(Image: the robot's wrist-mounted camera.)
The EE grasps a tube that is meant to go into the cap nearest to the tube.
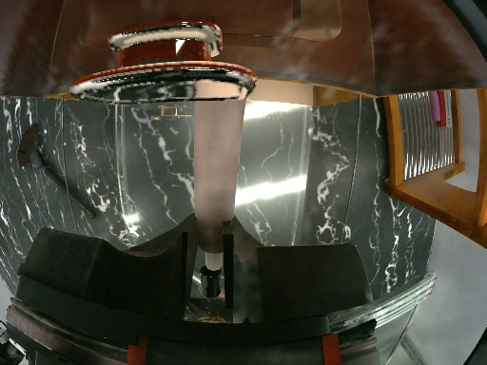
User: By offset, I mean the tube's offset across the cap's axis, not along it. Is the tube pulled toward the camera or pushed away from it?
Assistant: pulled
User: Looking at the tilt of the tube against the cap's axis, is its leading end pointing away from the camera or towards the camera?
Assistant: away
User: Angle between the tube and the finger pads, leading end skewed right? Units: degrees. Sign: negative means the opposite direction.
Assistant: -0.6
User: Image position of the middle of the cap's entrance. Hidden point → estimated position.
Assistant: (210,270)
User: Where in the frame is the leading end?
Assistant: (213,264)
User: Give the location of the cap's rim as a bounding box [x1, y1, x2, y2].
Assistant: [201, 265, 219, 275]
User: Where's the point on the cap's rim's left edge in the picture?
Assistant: (201,270)
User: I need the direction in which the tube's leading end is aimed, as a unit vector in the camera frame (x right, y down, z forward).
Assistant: [-0.08, 0.91, 0.40]
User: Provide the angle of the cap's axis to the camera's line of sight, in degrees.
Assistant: 52.7
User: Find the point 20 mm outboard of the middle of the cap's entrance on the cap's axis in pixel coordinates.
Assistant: (210,250)
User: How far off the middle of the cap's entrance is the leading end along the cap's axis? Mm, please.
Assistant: 8.0 mm
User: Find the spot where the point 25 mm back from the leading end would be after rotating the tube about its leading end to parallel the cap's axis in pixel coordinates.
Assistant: (213,237)
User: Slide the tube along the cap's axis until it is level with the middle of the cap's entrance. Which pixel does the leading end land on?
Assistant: (213,272)
